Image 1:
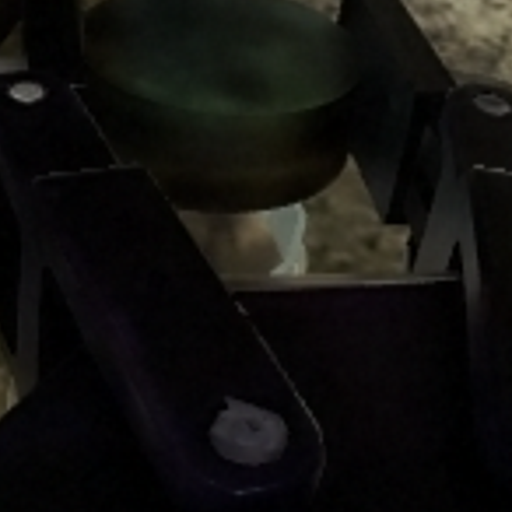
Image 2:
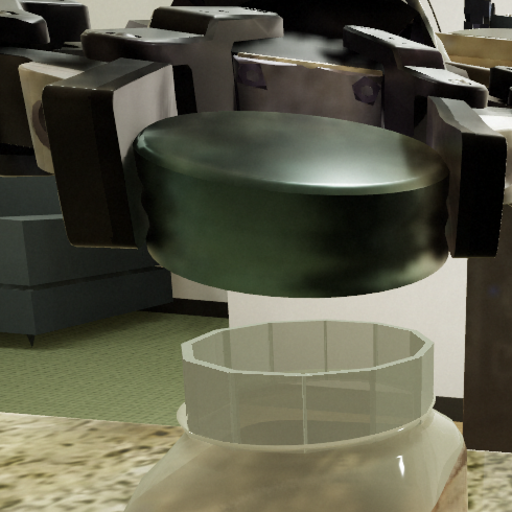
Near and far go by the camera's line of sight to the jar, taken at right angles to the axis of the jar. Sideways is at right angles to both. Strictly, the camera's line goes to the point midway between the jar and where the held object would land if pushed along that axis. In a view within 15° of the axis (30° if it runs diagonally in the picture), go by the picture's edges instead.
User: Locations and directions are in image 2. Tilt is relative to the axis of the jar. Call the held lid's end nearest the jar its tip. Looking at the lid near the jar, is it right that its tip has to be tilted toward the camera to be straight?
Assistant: Yes
